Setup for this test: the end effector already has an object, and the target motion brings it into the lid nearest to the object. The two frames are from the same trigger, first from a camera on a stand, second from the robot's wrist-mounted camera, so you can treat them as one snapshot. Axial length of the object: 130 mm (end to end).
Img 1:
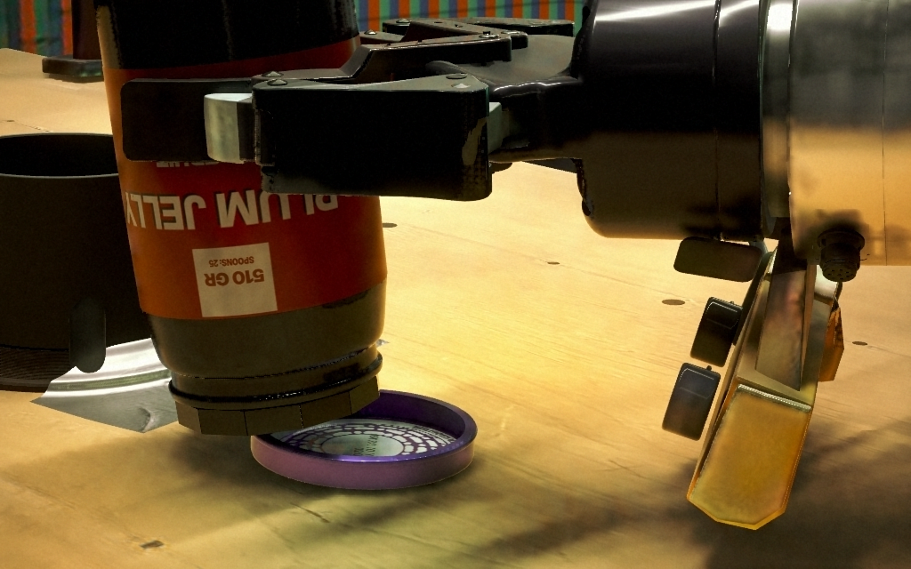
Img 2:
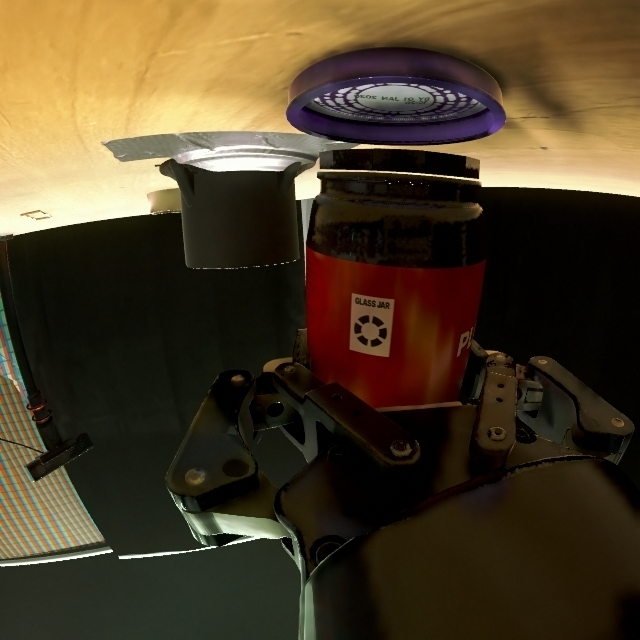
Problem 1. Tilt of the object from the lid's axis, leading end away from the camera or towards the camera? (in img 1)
Towards

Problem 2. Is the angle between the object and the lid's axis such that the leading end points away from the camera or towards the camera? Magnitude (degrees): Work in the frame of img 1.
Towards, 3 deg

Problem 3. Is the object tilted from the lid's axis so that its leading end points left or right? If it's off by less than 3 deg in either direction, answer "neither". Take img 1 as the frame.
Right

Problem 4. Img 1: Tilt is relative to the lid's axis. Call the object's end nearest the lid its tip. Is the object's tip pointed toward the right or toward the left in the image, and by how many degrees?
Toward the right, 8°
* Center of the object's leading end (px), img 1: (280, 404)
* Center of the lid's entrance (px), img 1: (363, 423)
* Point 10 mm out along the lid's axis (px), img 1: (364, 390)
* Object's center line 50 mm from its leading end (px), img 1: (257, 237)
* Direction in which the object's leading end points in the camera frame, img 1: [0.11, 0.97, 0.22]
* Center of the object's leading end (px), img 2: (399, 152)
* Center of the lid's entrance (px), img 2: (396, 120)
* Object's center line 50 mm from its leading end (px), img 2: (394, 277)
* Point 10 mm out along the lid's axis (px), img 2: (396, 150)
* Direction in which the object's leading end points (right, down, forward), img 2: [-0.01, -0.90, -0.43]
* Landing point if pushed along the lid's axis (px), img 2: (399, 138)
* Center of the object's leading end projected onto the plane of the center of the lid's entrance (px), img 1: (280, 423)
